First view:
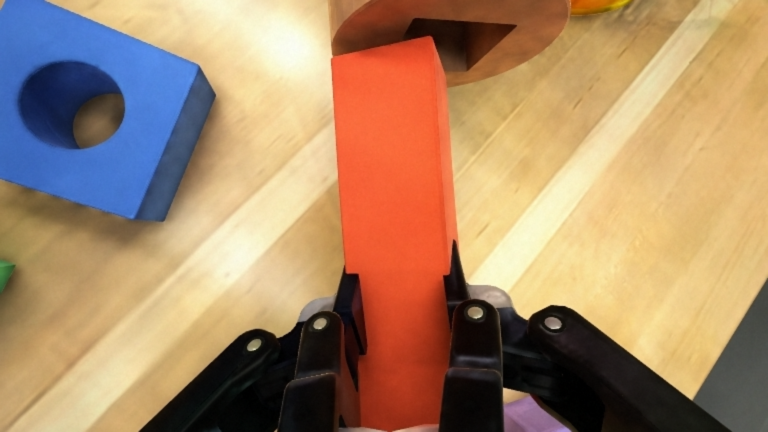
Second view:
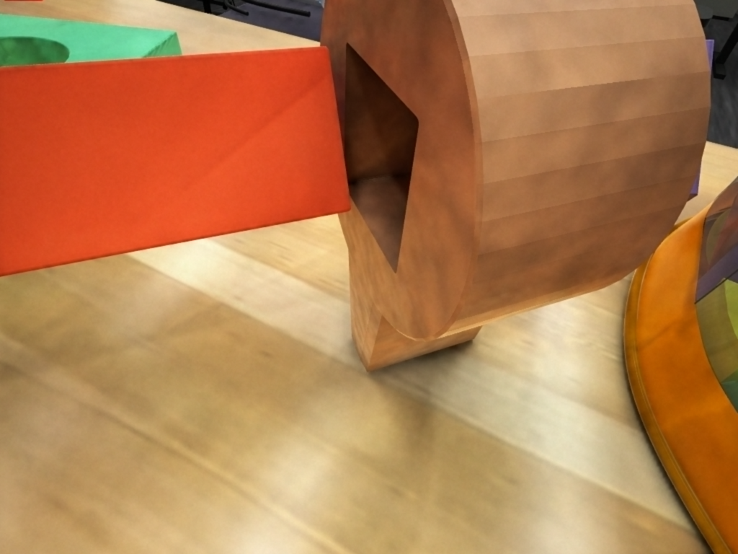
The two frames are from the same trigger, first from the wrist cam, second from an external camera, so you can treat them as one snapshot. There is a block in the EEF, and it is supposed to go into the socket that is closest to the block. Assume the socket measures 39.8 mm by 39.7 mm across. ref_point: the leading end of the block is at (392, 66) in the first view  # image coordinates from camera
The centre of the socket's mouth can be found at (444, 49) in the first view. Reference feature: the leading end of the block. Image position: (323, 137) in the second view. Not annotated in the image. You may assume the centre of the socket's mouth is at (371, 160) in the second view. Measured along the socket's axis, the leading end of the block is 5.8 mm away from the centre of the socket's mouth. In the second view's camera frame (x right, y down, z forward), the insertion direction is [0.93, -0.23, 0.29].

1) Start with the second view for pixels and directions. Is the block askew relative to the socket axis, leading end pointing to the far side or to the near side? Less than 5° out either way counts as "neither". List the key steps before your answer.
If it were straight, the block would be seen about 76° from end-on
It's seen about 76° from end-on
Its tail end leans 76 - 76 = 0°
Answer: neither

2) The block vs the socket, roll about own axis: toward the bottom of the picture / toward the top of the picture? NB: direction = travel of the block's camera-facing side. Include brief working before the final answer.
Across its leading end, its midline runs from (311, 62) to (333, 204)
Matched to the socket, that would run from (321, 65) to (324, 193)
So it's rolled about 31° toward the top of the picture
Answer: up

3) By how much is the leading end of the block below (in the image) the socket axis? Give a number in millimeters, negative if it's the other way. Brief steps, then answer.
Leading end at (323, 137), socket at (371, 160)
Gap along the axis ≈ 5.8 mm
Pushed straight in, it lands at (343, 134)
Its miss has a component of 29.9 px toward the top of the picture
Scale that way ≈ 4.07 px/mm
Offset = 29.9 / 4.07 = 7.3 mm
Answer: -7.3

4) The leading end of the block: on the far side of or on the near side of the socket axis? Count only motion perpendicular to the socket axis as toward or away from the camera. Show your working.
The second view: leading end at (323, 137), socket at (371, 160)
The first view: leading end at (392, 66), socket at (444, 49)
Let g be the gap along the axis, d the offset away from the second view's camera, and s the offset downward in the second view
s ≈ -7.3 mm
In the second view it looks 12.1 mm out along the axis: 0.94 g + 0.34 d + 0.01 s = 12.1
In the first view it looks -20.4 mm across the axis (right is positive): -1.0 d + 0.09 s = -20.4
Solving: g = 5.8 mm, d = 19.7 mm
Answer: far side

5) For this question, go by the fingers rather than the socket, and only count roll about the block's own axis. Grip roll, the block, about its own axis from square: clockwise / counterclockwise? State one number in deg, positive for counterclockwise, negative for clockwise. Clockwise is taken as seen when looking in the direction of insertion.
8

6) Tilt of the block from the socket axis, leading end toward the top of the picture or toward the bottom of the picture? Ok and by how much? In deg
0°

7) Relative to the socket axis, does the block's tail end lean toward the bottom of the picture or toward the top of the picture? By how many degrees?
0°
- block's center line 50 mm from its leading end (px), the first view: (402, 194)
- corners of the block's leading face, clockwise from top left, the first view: (329, 56), (432, 33), (445, 75), (364, 90)
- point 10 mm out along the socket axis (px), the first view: (447, 74)
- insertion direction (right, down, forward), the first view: [-0.08, -1.00, 0.02]
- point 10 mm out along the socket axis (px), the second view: (331, 166)
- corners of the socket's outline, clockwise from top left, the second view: (346, 41), (420, 119), (396, 275), (343, 184)
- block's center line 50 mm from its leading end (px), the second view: (121, 163)
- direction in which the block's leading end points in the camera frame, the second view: [0.93, -0.22, 0.28]
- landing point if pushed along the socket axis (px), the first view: (391, 52)

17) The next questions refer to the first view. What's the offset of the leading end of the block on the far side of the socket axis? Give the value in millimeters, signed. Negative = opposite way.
-4.1
